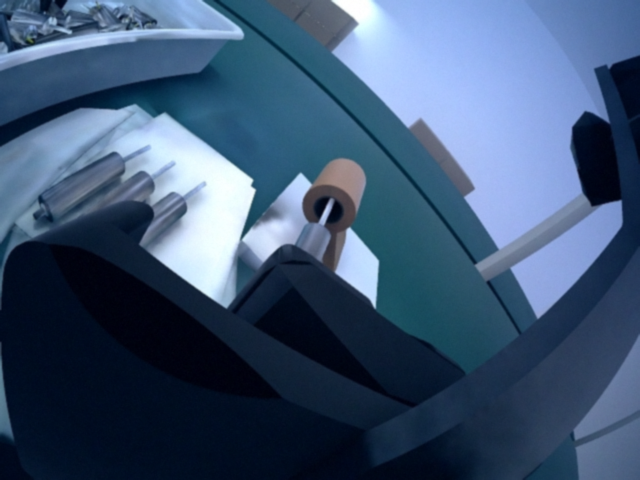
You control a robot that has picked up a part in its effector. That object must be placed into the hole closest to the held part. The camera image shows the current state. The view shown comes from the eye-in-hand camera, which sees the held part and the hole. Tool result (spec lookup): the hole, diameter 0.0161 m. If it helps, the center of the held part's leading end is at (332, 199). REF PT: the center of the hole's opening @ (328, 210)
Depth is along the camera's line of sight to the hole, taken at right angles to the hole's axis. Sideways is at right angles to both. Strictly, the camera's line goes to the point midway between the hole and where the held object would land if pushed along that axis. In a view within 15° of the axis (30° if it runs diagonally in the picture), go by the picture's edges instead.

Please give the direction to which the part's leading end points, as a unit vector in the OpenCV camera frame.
[0.32, -0.72, 0.61]
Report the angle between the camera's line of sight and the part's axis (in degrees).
43.6°
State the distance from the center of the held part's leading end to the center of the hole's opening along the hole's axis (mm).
0.7 mm
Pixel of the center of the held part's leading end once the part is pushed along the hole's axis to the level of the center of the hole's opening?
(332, 199)
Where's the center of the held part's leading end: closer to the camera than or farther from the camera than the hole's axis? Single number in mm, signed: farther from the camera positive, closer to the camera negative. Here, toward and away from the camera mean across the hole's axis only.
-7.9
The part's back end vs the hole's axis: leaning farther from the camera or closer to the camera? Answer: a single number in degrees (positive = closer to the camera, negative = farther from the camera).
-14.4
